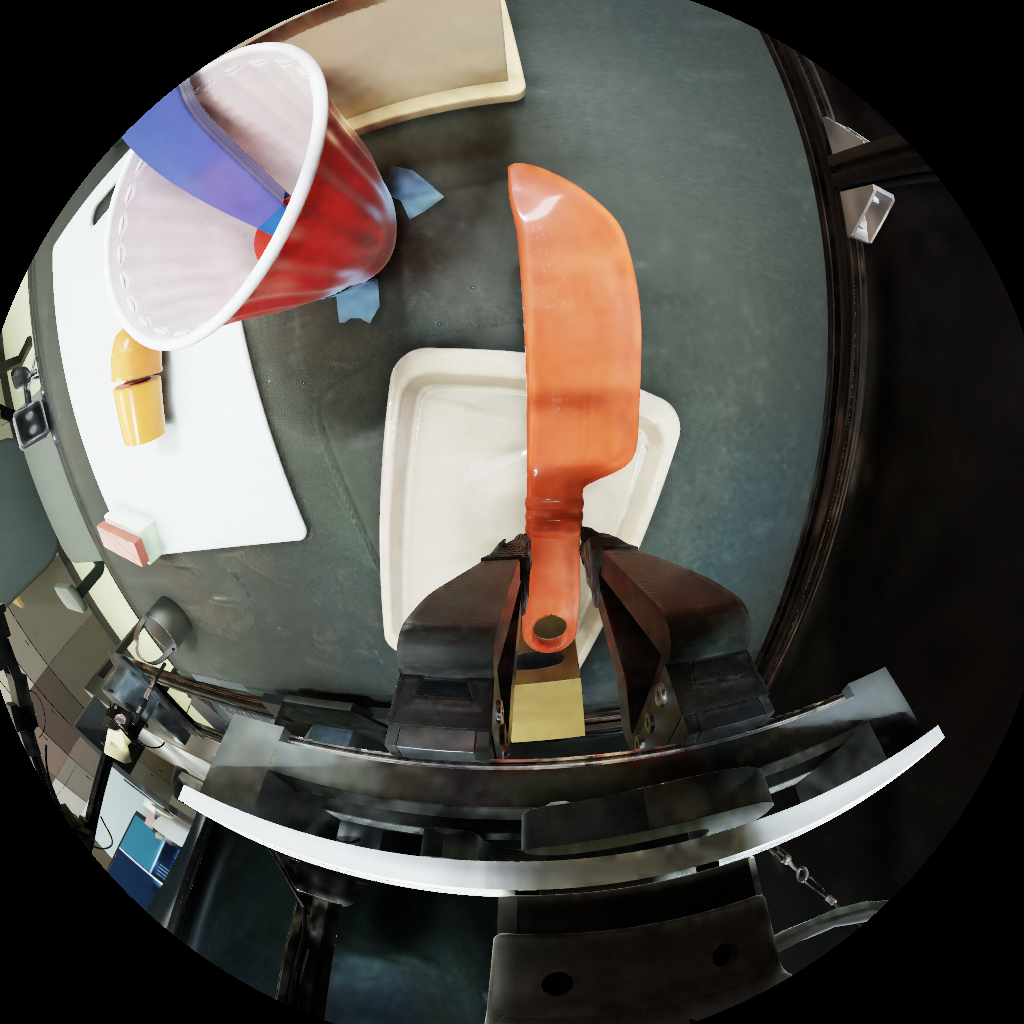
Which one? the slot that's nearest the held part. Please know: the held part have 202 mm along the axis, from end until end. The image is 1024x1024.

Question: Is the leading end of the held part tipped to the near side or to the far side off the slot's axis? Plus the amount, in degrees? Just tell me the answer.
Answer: Near side, 2.5°
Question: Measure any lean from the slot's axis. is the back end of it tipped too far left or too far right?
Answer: right
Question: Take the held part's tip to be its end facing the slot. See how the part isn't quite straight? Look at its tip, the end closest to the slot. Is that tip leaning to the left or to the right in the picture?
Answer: Left
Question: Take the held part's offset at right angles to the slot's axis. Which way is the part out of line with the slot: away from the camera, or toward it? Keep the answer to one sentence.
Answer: It is out of line away from the camera.
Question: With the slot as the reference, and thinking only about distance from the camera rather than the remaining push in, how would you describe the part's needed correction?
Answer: Closer to the camera
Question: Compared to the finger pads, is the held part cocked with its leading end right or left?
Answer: Left
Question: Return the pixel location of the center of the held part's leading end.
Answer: (547, 649)
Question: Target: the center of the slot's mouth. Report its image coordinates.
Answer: (534, 660)
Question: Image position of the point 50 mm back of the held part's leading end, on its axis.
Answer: (555, 562)
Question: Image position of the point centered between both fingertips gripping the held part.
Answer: (554, 537)
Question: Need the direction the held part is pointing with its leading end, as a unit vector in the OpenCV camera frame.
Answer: [-0.01, 0.91, 0.42]
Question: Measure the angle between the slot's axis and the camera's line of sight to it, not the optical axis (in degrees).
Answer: 39.5°
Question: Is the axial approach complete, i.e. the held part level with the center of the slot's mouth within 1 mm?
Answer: Yes
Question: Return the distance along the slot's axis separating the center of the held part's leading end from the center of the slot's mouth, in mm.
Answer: 0.8 mm
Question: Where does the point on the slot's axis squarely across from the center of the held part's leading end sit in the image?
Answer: (534, 659)
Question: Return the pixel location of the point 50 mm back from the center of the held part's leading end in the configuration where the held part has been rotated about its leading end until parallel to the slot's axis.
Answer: (532, 568)
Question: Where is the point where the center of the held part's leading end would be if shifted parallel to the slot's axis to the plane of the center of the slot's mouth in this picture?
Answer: (547, 650)
